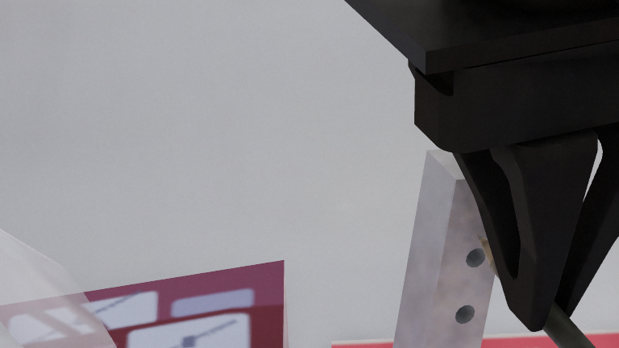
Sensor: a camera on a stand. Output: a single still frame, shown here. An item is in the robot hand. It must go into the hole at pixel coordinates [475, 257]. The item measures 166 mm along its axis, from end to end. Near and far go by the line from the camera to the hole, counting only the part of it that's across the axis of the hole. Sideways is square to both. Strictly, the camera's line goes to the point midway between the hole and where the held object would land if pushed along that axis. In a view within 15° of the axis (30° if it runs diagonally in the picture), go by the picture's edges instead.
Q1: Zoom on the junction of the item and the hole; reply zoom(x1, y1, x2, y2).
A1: zoom(410, 180, 530, 300)
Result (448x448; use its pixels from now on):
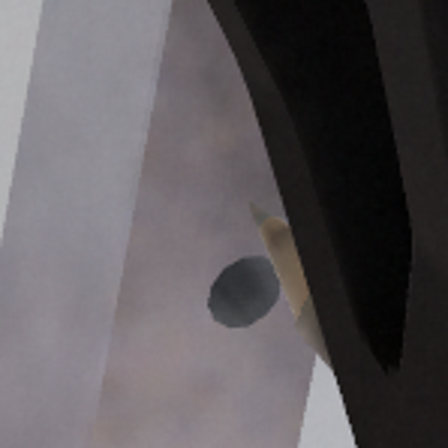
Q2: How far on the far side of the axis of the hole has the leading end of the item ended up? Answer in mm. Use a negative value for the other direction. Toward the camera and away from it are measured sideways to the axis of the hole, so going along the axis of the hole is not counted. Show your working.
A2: Leading end at x=247, y=200, hole at x=245, y=292
Gap along the axis ≈ 0.4 mm
Pushed straight in, it lands at x=244, y=198
Its miss has a component of 68.8 px toward the camera
Scale that way ≈ 9.68 px/mm
Offset = 68.8 / 9.68 = 7.1 mm
=> -7.1
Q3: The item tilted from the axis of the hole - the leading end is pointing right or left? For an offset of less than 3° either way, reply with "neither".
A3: neither
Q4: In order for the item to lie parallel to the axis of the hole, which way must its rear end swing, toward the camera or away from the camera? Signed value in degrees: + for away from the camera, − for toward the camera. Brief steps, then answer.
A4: If it were straight, the item would be seen about 41° from end-on
It's seen about 43° from end-on
Its rear end leans 43 - 41 = 2° away from the camera, so its leading end points toward the camera
=> -2
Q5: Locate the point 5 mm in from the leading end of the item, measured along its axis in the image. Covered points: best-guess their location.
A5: x=276, y=234
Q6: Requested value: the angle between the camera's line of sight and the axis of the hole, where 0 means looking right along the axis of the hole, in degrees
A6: 42°
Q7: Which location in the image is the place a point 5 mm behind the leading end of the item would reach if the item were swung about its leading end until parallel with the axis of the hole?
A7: x=276, y=231
